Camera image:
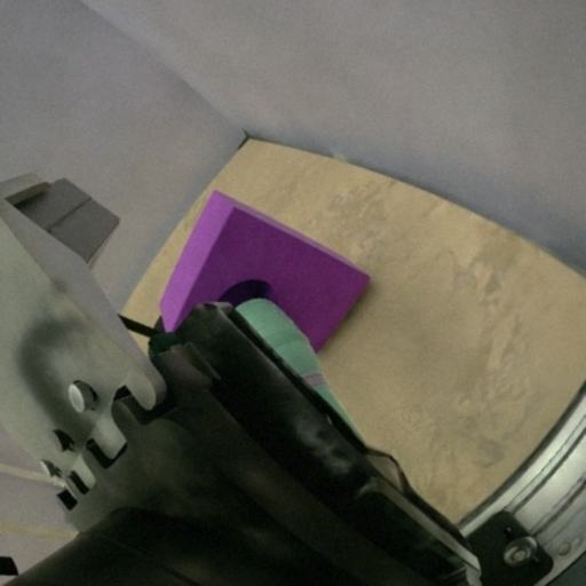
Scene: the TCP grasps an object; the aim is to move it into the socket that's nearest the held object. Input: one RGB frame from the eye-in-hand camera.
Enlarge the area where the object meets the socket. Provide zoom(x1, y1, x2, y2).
zoom(180, 240, 300, 360)
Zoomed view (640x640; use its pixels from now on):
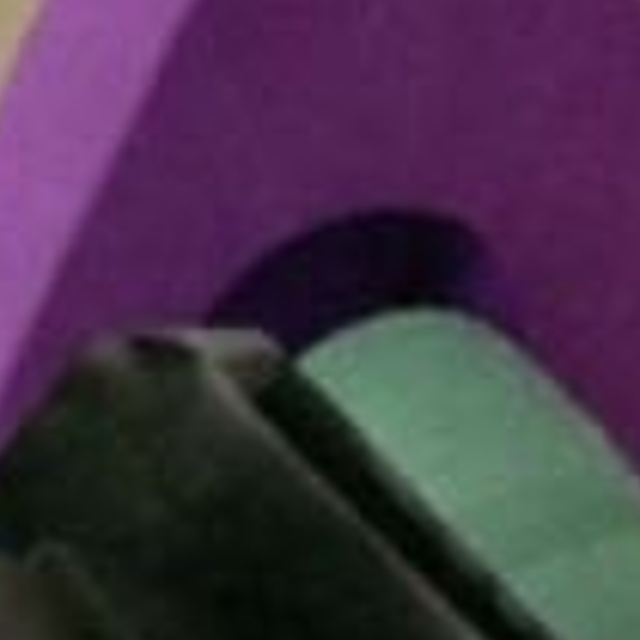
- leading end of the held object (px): (369, 404)
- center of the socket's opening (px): (357, 371)
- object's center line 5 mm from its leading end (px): (385, 433)
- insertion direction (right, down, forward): [-0.49, -0.53, 0.69]
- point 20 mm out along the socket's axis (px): (421, 469)
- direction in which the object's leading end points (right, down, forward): [-0.49, -0.65, 0.59]
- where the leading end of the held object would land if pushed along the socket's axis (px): (350, 375)
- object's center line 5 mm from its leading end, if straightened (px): (384, 428)

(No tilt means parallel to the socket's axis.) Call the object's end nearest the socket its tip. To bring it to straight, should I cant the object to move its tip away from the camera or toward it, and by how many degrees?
Tip away from the camera, 8°
